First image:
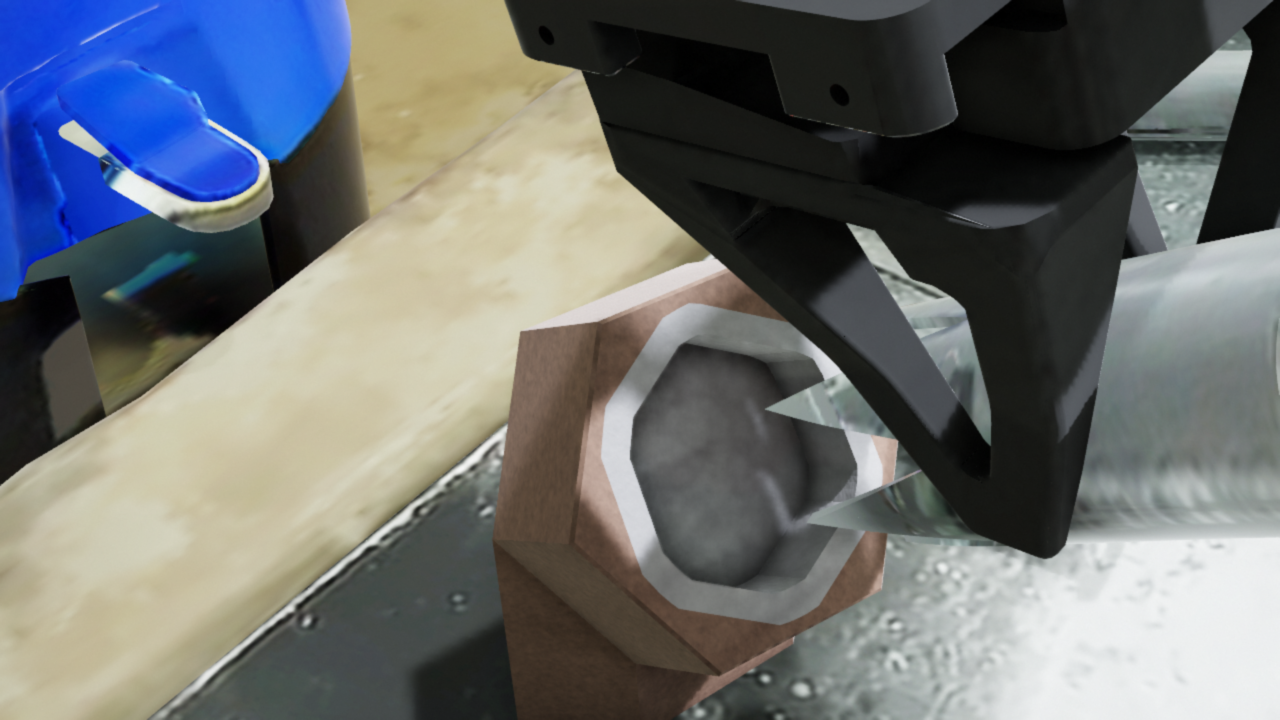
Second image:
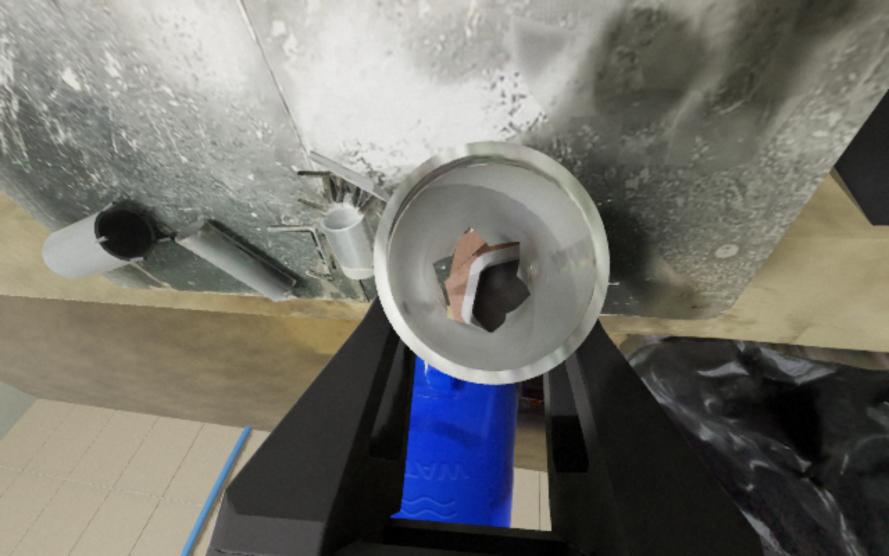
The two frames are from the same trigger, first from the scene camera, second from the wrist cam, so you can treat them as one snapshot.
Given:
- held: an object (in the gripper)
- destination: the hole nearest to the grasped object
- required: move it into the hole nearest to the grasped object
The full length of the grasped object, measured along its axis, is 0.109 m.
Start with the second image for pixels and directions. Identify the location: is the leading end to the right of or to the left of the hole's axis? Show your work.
Leading end at (479, 284), hole at (517, 302)
Gap along the axis ≈ 6.3 mm
Pushed straight in, it lands at (478, 285)
Its miss has a component of 38.7 px left
Scale that way ≈ 2.23 px/mm
Offset = 38.7 / 2.23 = 17.4 mm
Answer: Left

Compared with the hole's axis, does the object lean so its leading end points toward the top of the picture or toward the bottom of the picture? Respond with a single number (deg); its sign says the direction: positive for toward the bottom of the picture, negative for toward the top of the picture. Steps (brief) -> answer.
Leading end at (479, 284)
50 mm back along its center line: (480, 279)
If it were straight, that would be at (483, 270)
The difference has a component of 9.2 px toward the bottom of the picture
At about 3.22 px/mm, that's 9.2 / 3.22 = 2.9 mm
Its rear end leans asin(2.9 / 50) = 3° that way, so its leading end points toward the top of the picture
Answer: -3

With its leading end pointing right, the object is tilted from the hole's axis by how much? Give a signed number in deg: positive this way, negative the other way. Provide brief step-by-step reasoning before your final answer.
Leading end at (479, 284)
50 mm back along its center line: (480, 279)
If it were straight, that would be at (483, 270)
The difference has a component of 3.1 px left
At about 3.25 px/mm, that's 3.1 / 3.25 = 1.0 mm
Its rear end leans asin(1.0 / 50) = 1° that way, so its leading end points right
Answer: +1

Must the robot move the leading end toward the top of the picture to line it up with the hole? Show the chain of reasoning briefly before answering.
Leading end at (479, 284), hole at (517, 302)
Gap along the axis ≈ 6.3 mm
Pushed straight in, it lands at (478, 285)
Its miss has a component of 16.5 px toward the top of the picture
Scale that way ≈ 2.21 px/mm
Offset = 16.5 / 2.21 = 7.5 mm
Answer: No

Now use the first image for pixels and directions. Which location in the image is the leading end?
(863, 431)

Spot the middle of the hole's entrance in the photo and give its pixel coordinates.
(746, 460)

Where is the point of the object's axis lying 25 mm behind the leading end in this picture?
(959, 418)

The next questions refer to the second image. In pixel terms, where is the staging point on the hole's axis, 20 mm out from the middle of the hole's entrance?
(524, 300)

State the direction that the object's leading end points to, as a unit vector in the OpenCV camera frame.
[0.08, 0.05, 1.00]

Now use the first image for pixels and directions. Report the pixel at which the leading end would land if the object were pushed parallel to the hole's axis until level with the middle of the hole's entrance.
(840, 431)

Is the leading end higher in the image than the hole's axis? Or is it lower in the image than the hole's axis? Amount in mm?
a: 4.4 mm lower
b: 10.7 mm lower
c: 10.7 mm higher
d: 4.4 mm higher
d

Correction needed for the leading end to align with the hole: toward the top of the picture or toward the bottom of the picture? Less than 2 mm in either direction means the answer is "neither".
Down

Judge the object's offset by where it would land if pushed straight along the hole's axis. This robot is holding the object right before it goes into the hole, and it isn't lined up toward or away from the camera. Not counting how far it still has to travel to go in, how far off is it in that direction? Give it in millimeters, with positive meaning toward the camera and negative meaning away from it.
-18.4 mm

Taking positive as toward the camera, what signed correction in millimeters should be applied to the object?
+18.4 mm
